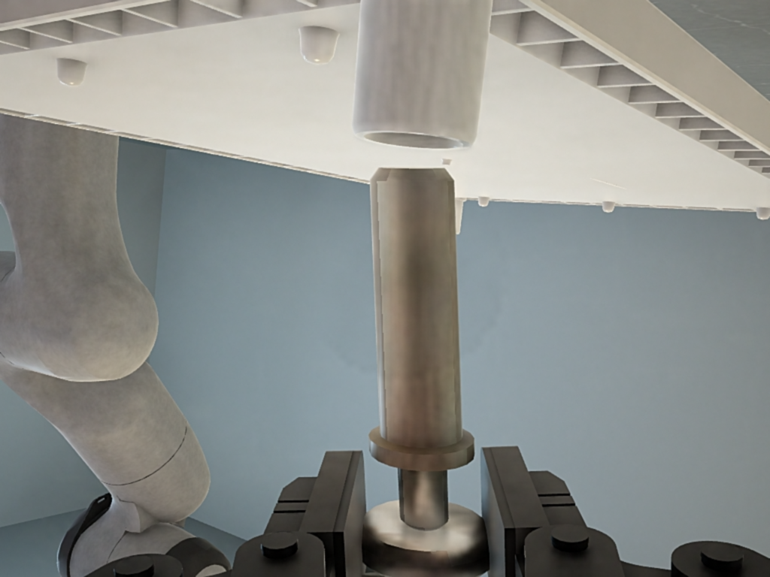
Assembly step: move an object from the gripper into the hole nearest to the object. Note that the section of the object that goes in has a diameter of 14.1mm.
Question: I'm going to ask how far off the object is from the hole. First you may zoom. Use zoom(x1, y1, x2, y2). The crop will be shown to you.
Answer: zoom(210, 0, 640, 430)
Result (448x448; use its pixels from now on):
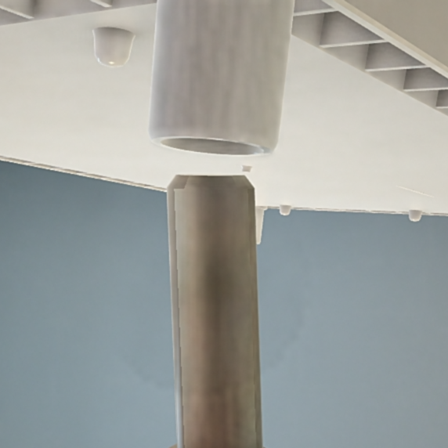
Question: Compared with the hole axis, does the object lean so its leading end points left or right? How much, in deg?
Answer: 6° left
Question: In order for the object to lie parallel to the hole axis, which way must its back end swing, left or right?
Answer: left
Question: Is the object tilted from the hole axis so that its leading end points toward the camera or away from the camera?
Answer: toward
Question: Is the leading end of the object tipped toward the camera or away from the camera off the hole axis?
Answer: toward
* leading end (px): (209, 172)
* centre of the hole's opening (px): (212, 146)
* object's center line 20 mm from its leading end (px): (210, 296)
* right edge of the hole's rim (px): (261, 151)
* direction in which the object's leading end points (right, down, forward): [-0.01, -0.97, -0.24]
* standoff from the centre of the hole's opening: 3.7 mm
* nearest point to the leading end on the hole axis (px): (209, 171)
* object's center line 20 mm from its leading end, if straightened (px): (198, 299)
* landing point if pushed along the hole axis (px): (212, 148)
